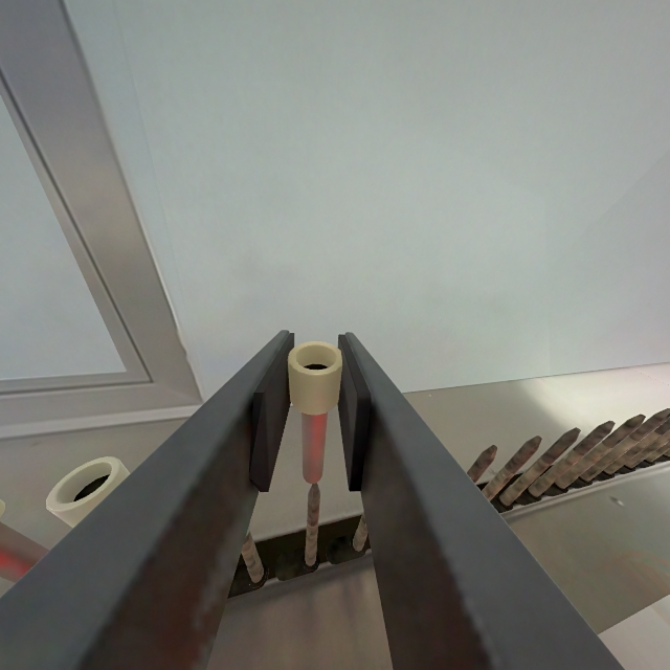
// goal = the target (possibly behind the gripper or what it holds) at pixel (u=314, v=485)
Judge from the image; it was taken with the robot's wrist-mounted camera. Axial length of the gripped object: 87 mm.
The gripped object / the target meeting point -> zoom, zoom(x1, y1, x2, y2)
zoom(270, 420, 380, 530)
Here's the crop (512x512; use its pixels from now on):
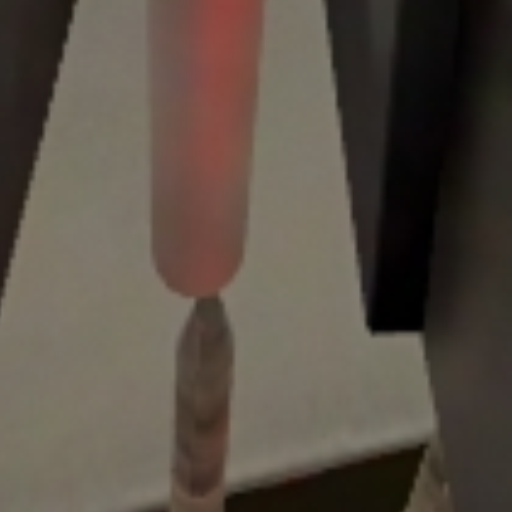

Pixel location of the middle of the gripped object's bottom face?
(198, 244)

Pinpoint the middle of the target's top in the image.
(208, 305)

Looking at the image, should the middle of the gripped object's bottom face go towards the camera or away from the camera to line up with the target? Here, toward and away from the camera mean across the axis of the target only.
away

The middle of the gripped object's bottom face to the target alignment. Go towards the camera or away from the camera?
away

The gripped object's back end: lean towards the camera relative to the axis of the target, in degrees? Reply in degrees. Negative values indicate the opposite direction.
2

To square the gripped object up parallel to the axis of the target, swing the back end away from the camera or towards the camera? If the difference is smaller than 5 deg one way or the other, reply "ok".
ok

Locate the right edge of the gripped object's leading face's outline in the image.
(246, 244)

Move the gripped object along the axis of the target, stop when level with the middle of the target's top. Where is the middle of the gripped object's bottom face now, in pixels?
(194, 330)

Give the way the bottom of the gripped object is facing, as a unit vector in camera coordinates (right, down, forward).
[-0.07, 0.86, 0.50]

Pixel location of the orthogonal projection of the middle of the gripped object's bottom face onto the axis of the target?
(213, 219)

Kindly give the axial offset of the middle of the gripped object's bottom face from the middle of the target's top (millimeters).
22 mm

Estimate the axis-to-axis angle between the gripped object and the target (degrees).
2 deg
